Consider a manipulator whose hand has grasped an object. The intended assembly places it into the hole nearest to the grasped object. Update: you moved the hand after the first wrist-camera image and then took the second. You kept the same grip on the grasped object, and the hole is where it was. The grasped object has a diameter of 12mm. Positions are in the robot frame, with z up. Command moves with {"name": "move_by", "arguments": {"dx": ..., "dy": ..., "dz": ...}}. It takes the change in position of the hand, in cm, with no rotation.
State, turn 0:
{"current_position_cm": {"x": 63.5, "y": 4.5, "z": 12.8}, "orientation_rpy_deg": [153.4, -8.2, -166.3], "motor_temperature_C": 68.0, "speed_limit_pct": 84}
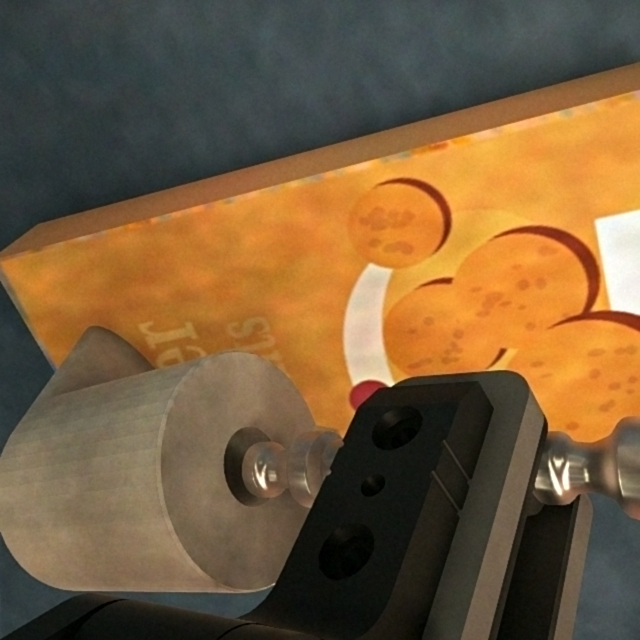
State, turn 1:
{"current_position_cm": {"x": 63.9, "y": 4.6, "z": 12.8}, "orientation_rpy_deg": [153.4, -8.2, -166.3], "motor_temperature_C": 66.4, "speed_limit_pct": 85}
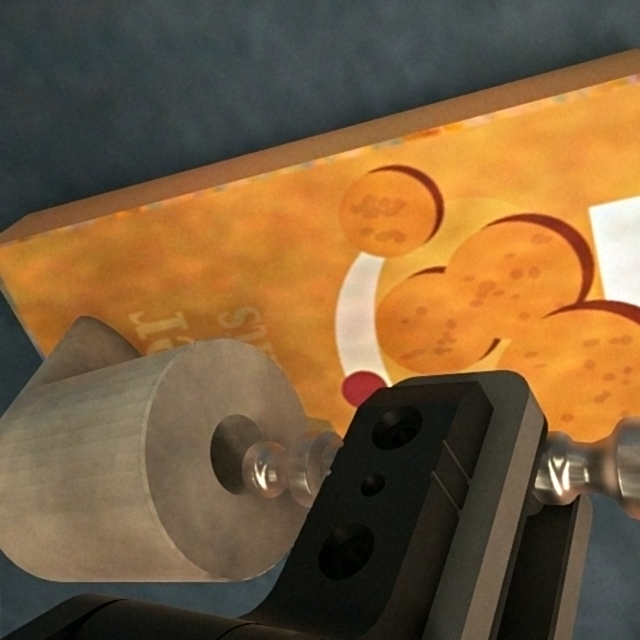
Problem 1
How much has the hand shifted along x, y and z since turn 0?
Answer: {"x": 0.4, "y": 0.1, "z": 0.0}
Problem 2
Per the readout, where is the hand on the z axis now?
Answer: 12.8 cm
